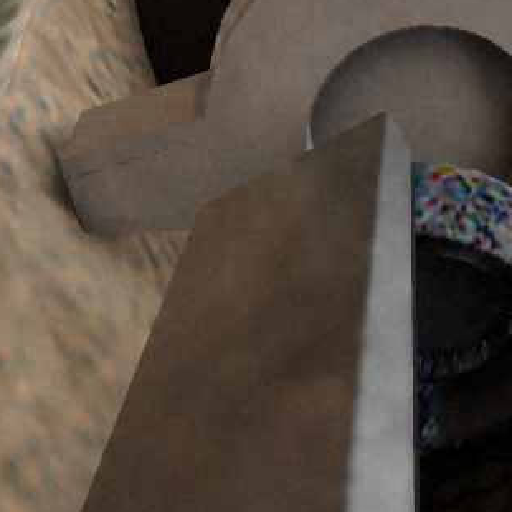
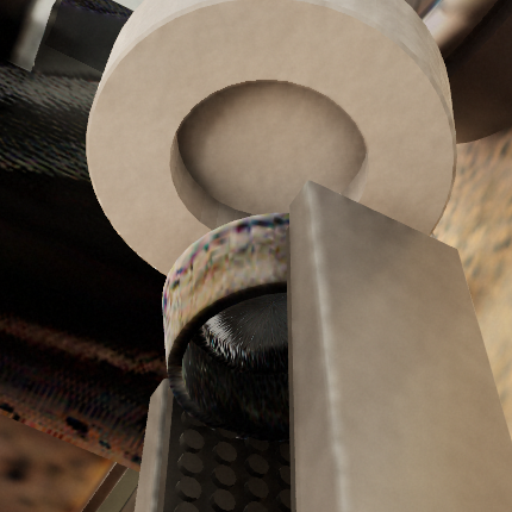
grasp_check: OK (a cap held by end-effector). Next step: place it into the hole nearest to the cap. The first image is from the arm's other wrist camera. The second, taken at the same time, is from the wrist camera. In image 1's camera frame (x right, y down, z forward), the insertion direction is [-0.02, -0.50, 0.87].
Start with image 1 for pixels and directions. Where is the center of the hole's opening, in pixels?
x=425, y=140
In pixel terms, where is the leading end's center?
x=430, y=272
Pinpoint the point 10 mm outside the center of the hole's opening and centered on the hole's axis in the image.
x=431, y=176
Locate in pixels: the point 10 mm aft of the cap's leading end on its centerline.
x=420, y=333
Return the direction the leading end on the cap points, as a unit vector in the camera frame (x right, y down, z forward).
[0.15, -0.58, 0.80]
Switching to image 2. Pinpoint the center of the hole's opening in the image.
x=268, y=167
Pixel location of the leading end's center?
x=270, y=290
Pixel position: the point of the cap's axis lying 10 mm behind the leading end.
x=279, y=345
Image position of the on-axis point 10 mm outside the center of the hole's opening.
x=263, y=205
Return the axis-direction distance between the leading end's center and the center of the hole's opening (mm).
29.0 mm
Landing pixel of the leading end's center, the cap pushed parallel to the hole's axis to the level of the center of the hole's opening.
x=282, y=171
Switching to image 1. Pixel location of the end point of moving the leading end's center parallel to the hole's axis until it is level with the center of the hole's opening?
x=412, y=152
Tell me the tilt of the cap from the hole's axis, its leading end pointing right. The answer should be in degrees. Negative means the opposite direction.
11
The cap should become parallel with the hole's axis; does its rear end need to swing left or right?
Right
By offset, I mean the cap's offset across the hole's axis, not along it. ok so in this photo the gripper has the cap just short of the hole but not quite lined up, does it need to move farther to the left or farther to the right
farther to the right
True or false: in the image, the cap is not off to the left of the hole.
False
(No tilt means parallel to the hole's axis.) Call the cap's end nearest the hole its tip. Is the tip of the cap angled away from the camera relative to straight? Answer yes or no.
no
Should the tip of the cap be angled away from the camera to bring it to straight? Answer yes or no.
yes
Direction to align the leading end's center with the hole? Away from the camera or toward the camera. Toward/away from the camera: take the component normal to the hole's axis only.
Toward
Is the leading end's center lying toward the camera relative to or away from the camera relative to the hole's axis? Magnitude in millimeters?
Away, 1.5 mm
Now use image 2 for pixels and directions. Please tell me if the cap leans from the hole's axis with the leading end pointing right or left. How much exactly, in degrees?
Left, 11 deg
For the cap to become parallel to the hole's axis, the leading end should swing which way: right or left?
Right
